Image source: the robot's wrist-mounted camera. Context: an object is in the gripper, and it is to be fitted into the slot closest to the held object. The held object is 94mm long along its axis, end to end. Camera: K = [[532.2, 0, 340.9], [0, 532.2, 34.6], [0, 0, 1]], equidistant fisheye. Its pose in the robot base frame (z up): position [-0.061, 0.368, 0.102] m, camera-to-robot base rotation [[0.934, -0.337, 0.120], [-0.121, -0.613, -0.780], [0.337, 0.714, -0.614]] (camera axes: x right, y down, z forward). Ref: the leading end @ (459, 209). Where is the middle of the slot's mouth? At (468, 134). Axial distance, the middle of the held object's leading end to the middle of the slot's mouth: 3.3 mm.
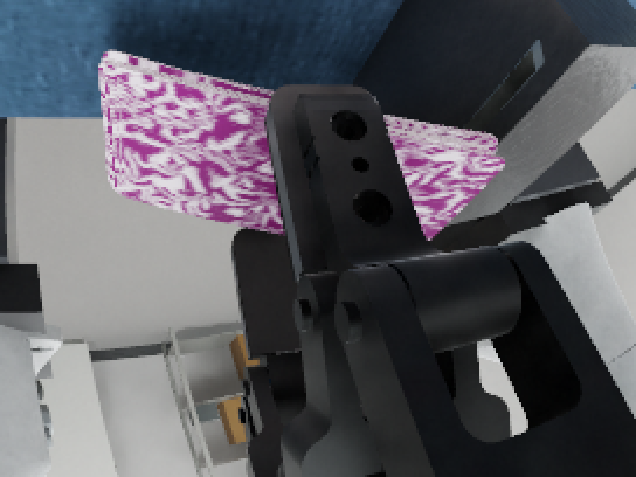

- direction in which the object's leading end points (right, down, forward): [0.96, 0.23, 0.15]
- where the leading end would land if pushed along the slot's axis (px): (468, 207)
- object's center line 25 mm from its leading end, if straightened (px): (382, 225)
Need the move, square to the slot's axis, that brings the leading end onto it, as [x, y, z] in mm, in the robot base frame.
[6.7, 10.7, -15.3]
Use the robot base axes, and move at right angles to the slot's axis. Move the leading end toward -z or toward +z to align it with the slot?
-z
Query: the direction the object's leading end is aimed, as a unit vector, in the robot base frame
[0.84, -0.37, 0.40]
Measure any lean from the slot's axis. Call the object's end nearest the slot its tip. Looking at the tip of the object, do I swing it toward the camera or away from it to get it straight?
Away
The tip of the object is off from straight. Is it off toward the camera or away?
toward
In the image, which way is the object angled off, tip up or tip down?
Tip down
